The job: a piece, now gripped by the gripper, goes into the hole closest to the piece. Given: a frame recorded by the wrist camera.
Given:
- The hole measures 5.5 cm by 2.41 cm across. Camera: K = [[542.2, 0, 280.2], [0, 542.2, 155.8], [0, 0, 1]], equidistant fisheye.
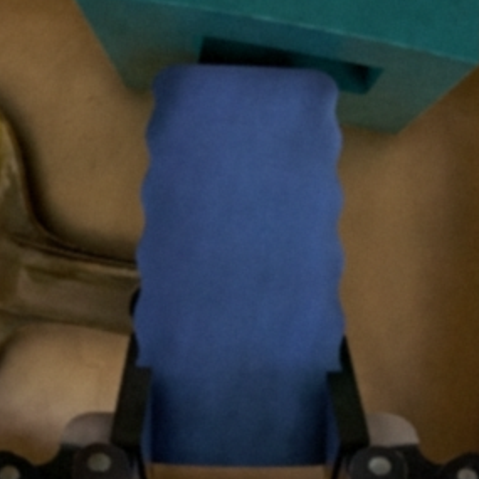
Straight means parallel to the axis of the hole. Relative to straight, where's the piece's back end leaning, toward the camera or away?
It's leaning toward the camera.
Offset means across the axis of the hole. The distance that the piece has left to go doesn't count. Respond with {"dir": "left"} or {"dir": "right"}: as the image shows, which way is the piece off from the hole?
{"dir": "left"}
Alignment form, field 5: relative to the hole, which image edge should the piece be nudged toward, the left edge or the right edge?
Right edge
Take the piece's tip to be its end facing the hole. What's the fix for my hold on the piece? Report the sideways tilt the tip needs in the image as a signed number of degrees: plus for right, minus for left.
8.3°
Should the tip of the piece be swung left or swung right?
It should be swung right.
